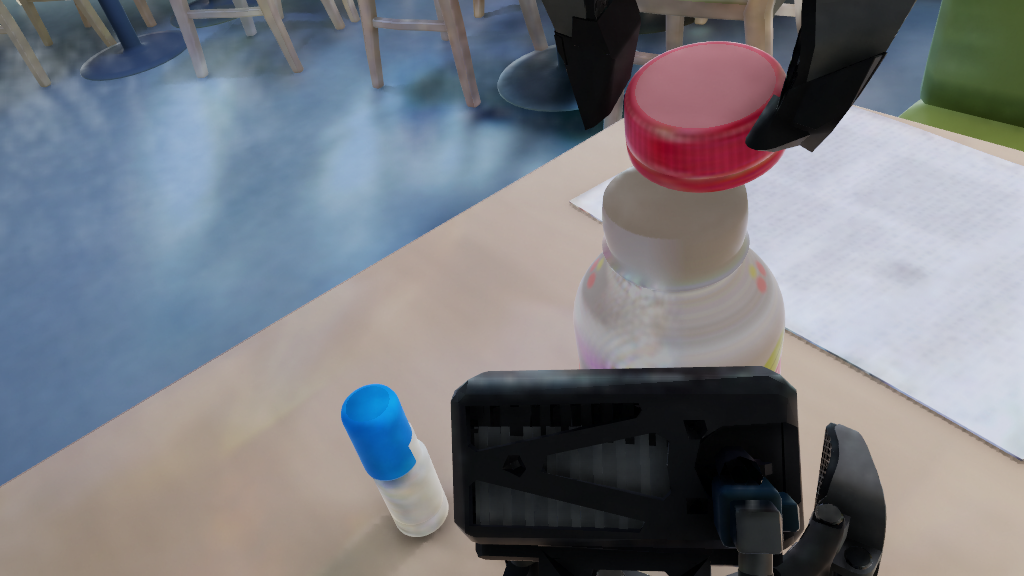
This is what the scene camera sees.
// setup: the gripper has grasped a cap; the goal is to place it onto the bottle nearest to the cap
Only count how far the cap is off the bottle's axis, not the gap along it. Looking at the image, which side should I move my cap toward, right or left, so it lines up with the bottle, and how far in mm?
Left, 8.4 mm
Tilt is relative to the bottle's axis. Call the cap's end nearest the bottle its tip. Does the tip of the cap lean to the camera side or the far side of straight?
It leans to the far side, by 9.1°.
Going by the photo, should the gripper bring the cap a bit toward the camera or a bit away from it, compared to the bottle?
A bit toward the camera, 12.3 mm.
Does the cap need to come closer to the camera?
Yes.
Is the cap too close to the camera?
No.
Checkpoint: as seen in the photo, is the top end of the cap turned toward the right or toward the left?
left
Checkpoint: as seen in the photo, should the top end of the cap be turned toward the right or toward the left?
right
